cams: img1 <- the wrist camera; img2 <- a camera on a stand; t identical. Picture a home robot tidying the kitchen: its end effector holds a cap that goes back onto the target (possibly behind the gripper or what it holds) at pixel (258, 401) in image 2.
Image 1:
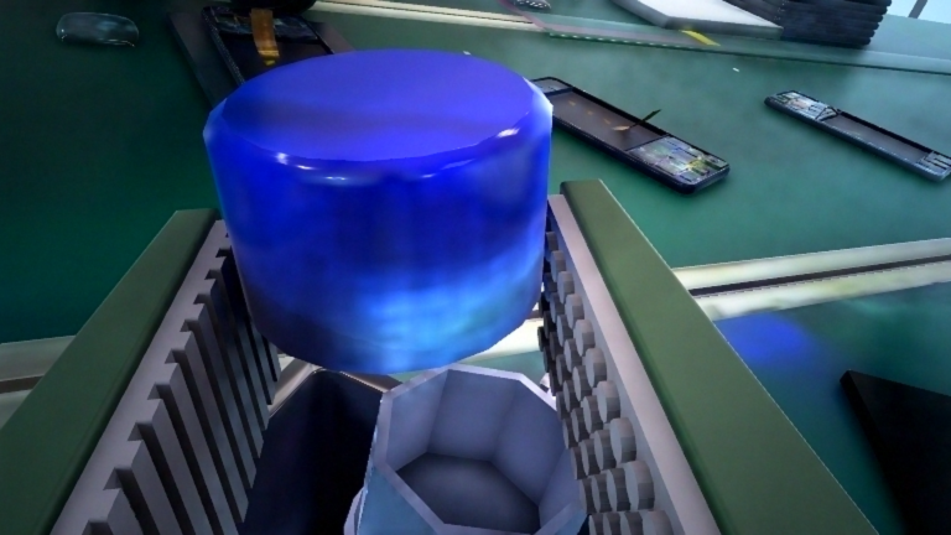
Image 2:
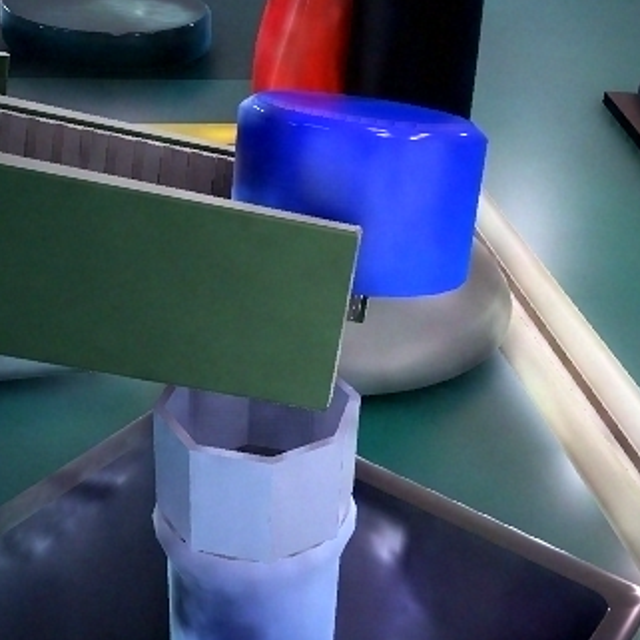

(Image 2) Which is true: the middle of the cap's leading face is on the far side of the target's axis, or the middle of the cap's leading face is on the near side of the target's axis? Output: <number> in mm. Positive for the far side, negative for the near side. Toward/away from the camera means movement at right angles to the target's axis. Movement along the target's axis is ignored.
12.3

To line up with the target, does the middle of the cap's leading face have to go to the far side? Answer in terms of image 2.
No

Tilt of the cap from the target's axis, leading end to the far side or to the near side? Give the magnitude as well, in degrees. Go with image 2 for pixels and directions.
Near side, 13°

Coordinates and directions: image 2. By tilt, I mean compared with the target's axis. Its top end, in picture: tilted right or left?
right
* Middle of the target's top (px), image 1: (486, 443)
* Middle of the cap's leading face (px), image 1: (396, 273)
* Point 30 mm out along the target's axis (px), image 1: (556, 241)
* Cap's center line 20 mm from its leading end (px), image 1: (382, 110)
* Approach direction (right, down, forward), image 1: [-0.22, 0.80, 0.55]
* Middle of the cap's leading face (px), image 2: (348, 261)
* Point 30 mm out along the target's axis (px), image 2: (263, 206)
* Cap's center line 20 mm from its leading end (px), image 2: (364, 121)
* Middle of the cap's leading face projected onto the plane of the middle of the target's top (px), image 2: (341, 358)
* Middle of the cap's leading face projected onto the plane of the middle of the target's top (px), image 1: (376, 374)
